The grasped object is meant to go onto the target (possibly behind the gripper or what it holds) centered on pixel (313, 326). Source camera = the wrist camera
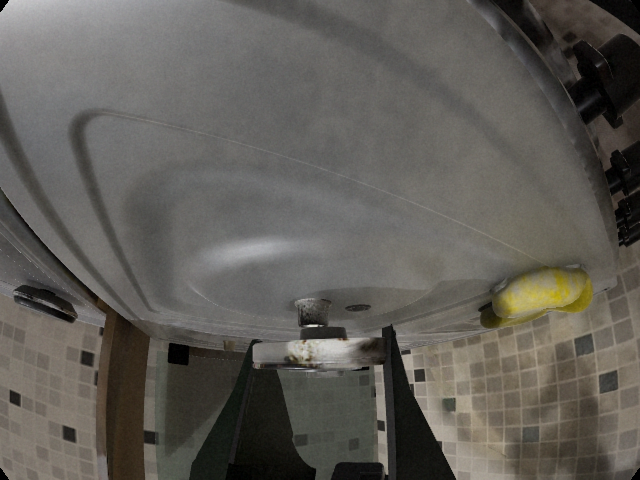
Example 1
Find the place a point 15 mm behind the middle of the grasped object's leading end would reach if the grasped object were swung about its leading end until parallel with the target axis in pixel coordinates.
(323, 360)

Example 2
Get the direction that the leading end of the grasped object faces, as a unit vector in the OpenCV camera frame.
[-0.04, -0.89, 0.45]

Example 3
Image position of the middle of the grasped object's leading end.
(323, 329)

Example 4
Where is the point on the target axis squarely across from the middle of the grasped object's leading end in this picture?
(313, 330)

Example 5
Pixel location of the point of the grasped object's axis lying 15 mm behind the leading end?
(324, 360)

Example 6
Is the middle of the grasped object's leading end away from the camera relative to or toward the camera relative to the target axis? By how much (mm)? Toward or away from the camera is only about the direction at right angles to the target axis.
Hard to tell from this view: somewhere between 6 mm toward and 8 mm away. I'd look again from closer, or from another side.
